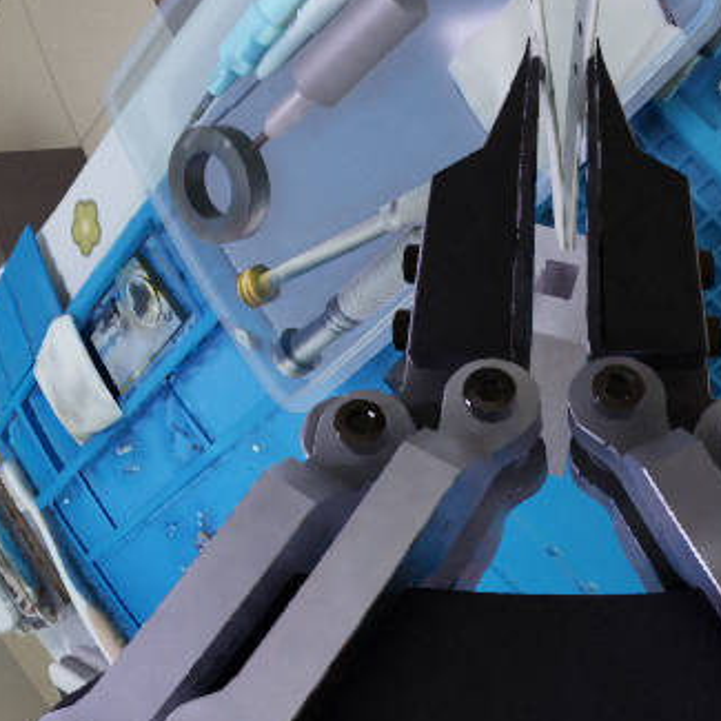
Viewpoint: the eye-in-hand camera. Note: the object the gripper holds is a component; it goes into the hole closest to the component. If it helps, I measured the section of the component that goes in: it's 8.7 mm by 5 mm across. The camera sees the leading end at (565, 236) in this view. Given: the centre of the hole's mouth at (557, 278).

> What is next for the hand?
Tilt the component's back end 6.0 degrees right and 10.2 degrees away from the camera, pivoting on its leading end. Twist it 23.9 degrees clockwise, as seen from its back end. Then push it straight in.

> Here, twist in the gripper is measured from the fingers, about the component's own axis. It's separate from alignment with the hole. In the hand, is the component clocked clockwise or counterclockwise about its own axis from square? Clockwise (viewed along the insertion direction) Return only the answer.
Counterclockwise

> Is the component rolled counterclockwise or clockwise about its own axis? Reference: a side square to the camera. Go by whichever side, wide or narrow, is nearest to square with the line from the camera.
Counterclockwise
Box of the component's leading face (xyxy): [554, 221, 576, 251]
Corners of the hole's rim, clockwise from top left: (546, 258), (580, 266), (569, 300), (533, 291)
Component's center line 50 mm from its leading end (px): (563, 31)
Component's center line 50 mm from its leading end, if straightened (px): (599, 8)
